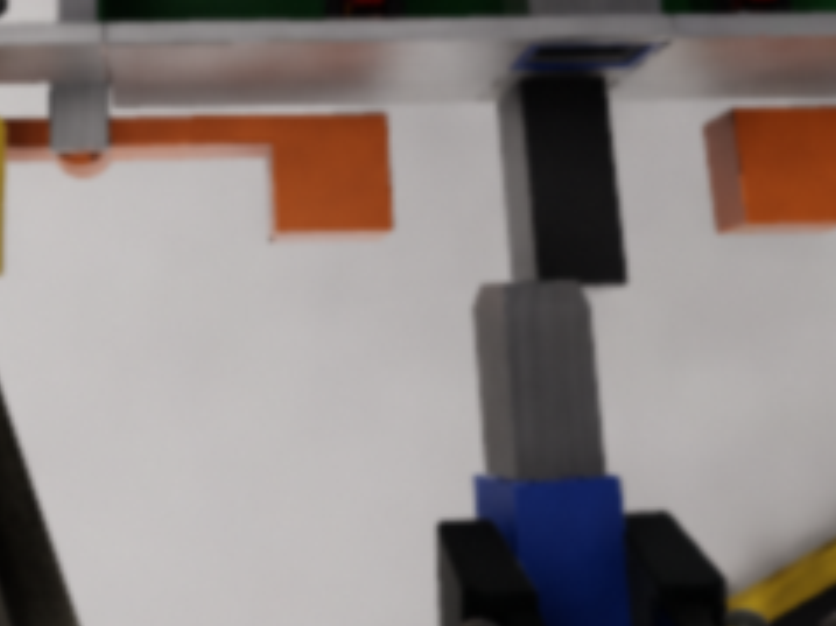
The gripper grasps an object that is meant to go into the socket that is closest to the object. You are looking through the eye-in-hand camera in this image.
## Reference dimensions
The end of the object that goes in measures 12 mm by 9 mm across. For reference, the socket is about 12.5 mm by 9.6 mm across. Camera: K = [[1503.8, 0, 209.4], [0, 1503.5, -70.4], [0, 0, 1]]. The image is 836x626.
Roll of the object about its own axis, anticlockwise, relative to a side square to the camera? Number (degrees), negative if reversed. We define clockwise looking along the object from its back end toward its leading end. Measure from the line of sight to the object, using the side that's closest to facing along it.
-25.3
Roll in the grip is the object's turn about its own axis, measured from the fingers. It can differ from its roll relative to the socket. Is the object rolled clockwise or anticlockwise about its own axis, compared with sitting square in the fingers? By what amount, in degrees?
12.5 degrees clockwise
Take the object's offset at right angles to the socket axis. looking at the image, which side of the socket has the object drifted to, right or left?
left
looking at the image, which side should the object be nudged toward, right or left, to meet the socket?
right
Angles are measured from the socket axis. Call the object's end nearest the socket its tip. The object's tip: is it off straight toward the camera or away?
Toward, by 4.9°.
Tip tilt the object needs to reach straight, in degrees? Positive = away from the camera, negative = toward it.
+4.9°
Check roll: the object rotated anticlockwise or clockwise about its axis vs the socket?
Clockwise
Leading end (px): (528, 281)
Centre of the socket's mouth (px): (585, 57)
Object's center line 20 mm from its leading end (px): (543, 449)
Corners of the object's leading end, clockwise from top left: (474, 283), (501, 282), (583, 279), (554, 280)
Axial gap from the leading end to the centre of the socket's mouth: 28 mm
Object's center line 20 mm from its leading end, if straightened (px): (542, 450)
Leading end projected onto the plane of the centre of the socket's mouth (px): (510, 62)
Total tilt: 4.9 degrees
